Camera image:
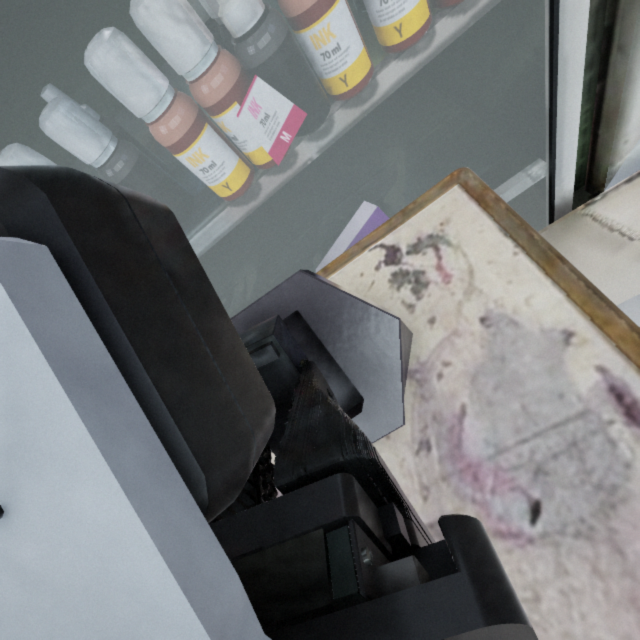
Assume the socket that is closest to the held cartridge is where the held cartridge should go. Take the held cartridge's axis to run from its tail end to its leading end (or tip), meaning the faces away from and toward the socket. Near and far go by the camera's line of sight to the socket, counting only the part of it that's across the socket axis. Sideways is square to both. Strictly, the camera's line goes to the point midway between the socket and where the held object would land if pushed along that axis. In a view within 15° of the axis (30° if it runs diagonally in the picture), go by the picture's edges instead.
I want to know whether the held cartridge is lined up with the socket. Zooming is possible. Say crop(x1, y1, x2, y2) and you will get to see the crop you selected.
crop(160, 230, 390, 460)
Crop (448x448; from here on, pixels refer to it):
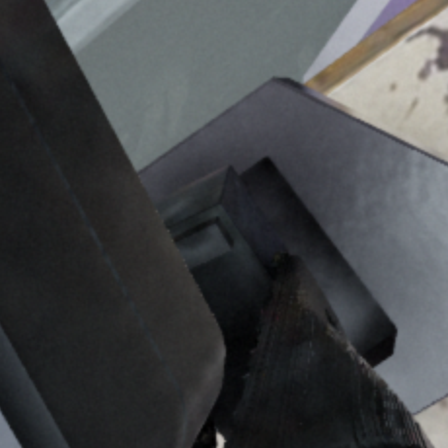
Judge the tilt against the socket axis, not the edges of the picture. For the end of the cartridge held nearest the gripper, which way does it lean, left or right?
right
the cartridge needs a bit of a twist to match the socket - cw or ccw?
ccw
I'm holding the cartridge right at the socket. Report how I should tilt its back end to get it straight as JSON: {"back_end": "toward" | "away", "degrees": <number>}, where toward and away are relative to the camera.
{"back_end": "toward", "degrees": 10}
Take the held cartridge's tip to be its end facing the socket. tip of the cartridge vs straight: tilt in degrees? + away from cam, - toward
-10°
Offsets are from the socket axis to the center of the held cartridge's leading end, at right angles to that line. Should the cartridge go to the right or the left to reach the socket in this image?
The right
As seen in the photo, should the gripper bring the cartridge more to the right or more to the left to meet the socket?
It should bring it more to the right.
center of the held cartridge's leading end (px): x=242, y=288
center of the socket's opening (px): x=289, y=286
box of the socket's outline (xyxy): [171, 156, 393, 410]
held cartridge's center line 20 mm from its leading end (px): x=234, y=341
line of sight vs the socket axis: 19°
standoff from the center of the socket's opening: 8 mm
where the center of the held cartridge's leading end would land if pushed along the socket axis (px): x=249, y=277
